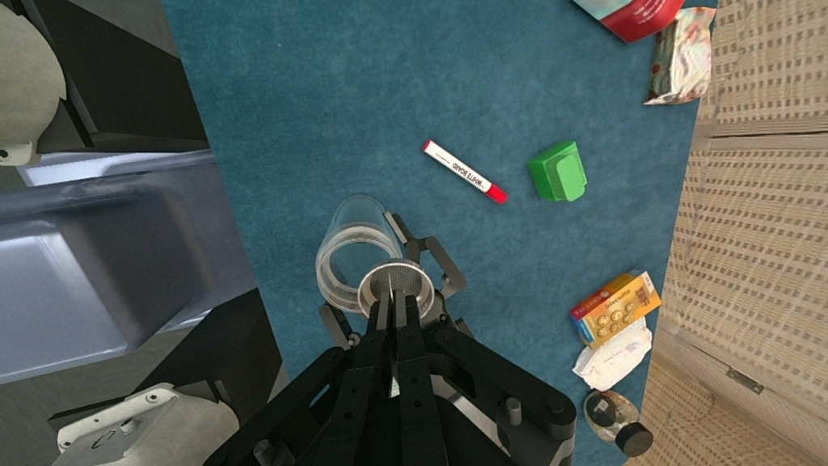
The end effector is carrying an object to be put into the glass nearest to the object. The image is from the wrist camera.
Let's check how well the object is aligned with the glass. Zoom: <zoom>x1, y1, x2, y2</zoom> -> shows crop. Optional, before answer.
<zoom>290, 140, 520, 370</zoom>
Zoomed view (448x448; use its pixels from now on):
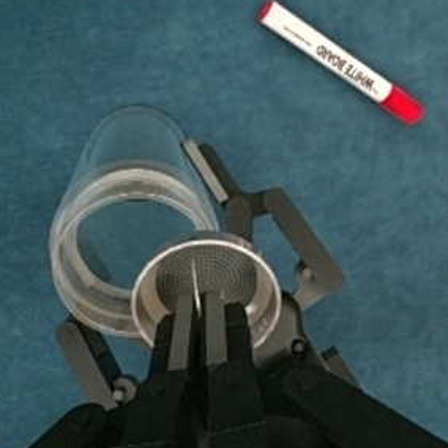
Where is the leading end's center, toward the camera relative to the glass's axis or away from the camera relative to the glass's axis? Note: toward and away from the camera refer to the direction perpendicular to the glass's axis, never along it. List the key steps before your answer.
Leading end at (206, 282), glass at (136, 267)
Gap along the axis ≈ 12.9 mm
Pushed straight in, it lands at (202, 266)
Its miss has a component of 9.2 px away from the camera
Scale that way ≈ 2.36 px/mm
Offset = 9.2 / 2.36 = 3.9 mm
Final answer: Away
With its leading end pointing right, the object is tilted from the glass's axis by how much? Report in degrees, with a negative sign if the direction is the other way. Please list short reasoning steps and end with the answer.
Leading end at (206, 282)
10 mm back along its center line: (206, 298)
If it were straight, that would be at (210, 295)
The difference has a component of 3.7 px left
At about 2.87 px/mm, that's 3.7 / 2.87 = 1.3 mm
Its rear end leans asin(1.3 / 10) = 7° that way, so its leading end points right
Final answer: 7
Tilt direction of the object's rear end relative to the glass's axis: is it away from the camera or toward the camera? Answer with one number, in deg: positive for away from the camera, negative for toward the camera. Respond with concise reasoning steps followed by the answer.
If it were straight, the object would be seen about 28° from end-on
It's seen about 34° from end-on
Its rear end leans 34 - 28 = 6° away from the camera, so its leading end points toward the camera
Final answer: 6
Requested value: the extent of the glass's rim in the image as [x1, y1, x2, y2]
[60, 198, 209, 330]
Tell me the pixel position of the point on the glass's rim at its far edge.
(146, 330)
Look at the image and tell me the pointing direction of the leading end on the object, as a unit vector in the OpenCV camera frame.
[-0.07, -0.38, 0.92]
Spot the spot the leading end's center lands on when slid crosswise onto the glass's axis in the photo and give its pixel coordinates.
(136, 283)
